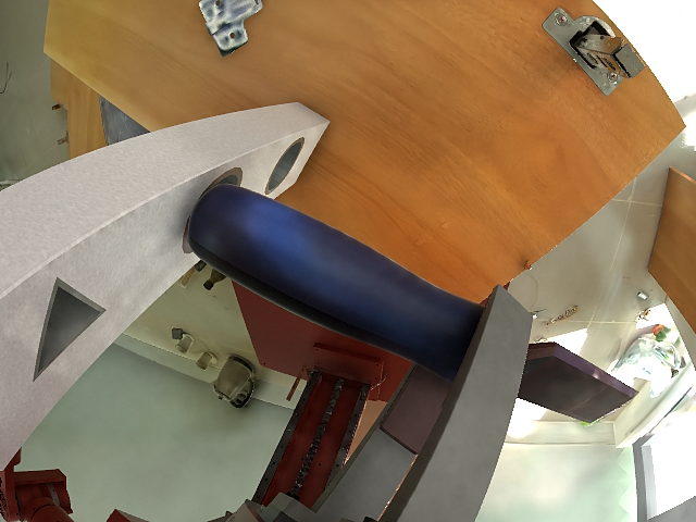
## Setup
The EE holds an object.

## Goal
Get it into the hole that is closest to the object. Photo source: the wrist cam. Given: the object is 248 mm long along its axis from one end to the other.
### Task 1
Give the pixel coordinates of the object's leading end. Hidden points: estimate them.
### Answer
(197,211)
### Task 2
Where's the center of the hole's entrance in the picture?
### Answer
(213,211)
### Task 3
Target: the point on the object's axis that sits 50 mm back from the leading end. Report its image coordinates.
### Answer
(322,274)
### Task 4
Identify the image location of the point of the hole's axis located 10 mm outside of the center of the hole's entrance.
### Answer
(231,224)
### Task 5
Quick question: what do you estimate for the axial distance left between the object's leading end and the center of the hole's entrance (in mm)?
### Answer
1.6 mm
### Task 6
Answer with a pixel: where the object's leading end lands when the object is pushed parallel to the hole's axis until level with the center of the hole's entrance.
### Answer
(194,209)
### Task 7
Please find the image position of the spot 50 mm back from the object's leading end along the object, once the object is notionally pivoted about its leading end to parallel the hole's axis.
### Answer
(313,290)
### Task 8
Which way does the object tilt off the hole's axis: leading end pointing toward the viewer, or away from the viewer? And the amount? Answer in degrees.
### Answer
0 degrees
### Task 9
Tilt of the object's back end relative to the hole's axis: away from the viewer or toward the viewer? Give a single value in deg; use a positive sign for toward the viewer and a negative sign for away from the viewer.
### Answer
0
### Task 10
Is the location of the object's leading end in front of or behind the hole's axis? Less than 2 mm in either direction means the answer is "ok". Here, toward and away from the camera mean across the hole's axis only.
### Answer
In front
